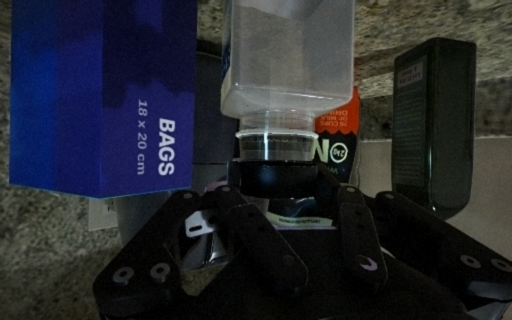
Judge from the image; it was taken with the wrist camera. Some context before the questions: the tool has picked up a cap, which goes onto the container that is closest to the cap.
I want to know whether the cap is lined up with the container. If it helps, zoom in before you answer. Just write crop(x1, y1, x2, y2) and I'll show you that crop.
crop(220, 110, 350, 240)
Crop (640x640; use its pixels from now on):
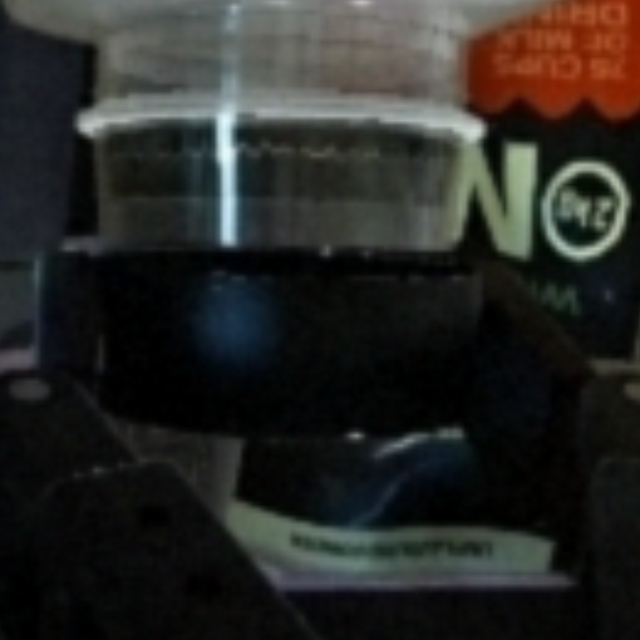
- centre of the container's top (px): (274, 246)
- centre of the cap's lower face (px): (278, 263)
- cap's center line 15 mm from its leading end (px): (275, 369)
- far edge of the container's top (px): (274, 247)
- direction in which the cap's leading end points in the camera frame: [0.03, -1.00, -0.05]
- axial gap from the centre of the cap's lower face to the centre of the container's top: 2 mm

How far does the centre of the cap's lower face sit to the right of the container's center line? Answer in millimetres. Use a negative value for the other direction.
+1

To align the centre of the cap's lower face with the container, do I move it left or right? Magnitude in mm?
left, 1 mm

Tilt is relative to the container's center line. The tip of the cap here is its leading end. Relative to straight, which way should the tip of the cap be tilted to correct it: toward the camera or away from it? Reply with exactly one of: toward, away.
away

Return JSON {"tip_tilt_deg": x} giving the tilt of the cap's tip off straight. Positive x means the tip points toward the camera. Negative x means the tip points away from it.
{"tip_tilt_deg": 3}
